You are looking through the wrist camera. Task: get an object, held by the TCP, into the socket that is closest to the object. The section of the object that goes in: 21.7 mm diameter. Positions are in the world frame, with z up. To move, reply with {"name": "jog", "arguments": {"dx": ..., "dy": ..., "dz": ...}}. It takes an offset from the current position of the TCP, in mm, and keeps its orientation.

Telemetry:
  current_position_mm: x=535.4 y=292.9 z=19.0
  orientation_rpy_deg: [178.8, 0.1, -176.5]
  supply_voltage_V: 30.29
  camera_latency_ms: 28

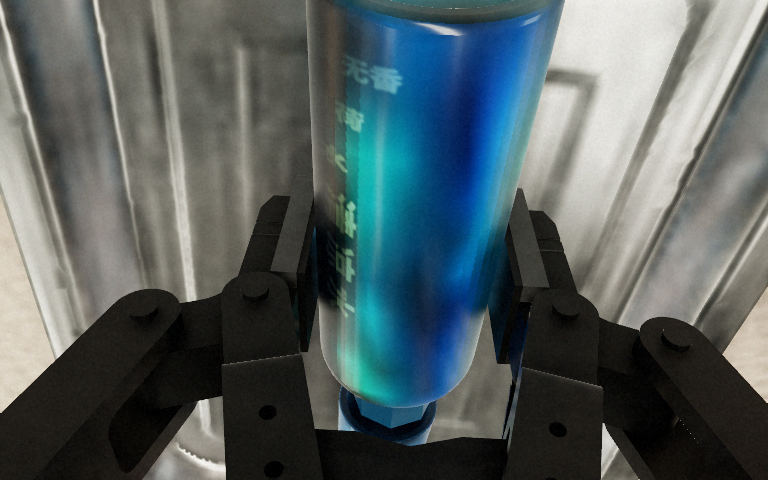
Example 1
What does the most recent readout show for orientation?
[178.8, 0.1, -176.5]

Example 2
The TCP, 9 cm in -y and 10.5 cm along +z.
{"name": "jog", "arguments": {"dx": 0.0, "dy": -90.0, "dz": 105.0}}
